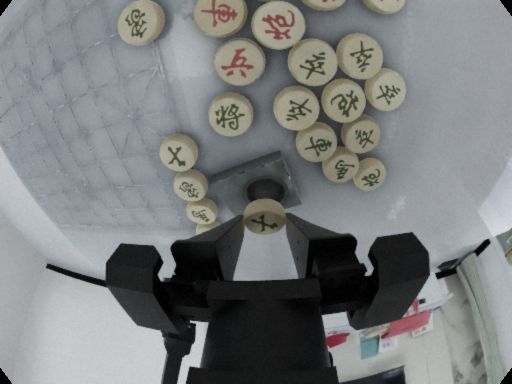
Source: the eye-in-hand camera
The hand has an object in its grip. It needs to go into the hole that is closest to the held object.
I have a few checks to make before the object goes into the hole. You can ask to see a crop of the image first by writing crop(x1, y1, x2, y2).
crop(200, 150, 300, 250)
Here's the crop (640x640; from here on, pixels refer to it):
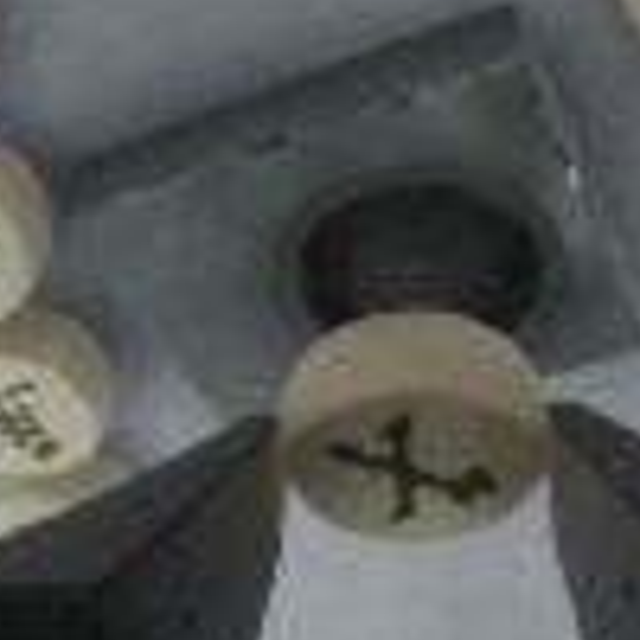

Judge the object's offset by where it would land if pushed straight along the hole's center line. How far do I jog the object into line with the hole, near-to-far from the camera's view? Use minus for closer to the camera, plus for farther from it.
+5.2 mm

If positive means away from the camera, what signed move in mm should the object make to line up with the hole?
+5.2 mm

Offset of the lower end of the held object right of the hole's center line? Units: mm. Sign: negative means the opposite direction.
-1.0

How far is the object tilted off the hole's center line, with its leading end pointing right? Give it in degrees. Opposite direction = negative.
-0.5

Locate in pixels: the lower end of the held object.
(413, 395)

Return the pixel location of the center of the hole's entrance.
(419, 279)

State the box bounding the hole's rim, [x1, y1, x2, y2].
[295, 184, 542, 362]

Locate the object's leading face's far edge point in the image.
(414, 472)

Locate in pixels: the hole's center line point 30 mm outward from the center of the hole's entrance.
(421, 427)

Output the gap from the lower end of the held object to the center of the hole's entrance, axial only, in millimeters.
28.6 mm

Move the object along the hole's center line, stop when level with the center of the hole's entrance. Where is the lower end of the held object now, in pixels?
(413, 254)

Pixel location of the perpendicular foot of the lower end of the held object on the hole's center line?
(420, 419)
